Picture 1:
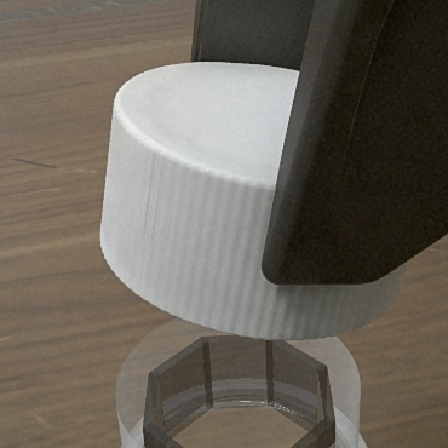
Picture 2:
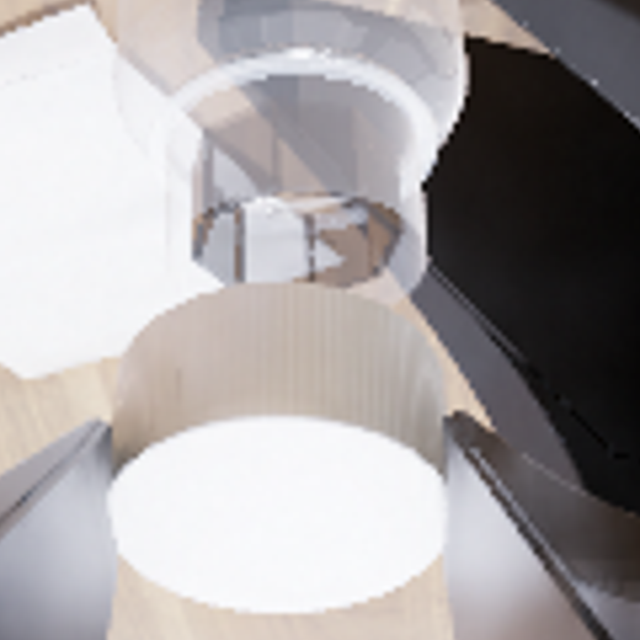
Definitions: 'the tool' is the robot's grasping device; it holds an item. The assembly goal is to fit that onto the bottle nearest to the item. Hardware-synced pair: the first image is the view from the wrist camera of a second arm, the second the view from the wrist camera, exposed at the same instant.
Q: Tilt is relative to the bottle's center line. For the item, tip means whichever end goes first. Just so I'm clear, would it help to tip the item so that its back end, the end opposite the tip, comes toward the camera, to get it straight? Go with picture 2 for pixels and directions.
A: No
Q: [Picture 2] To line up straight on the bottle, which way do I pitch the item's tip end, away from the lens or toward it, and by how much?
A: Toward the lens, 11°
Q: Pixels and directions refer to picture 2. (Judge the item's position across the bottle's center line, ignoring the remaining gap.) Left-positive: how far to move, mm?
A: -2.1 mm
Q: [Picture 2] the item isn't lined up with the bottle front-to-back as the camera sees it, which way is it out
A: forward, toward the camera
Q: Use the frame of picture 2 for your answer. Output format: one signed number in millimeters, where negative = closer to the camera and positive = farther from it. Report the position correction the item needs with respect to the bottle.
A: 2.9
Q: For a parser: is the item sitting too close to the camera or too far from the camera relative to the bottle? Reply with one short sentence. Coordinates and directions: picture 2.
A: It is too close to the camera.
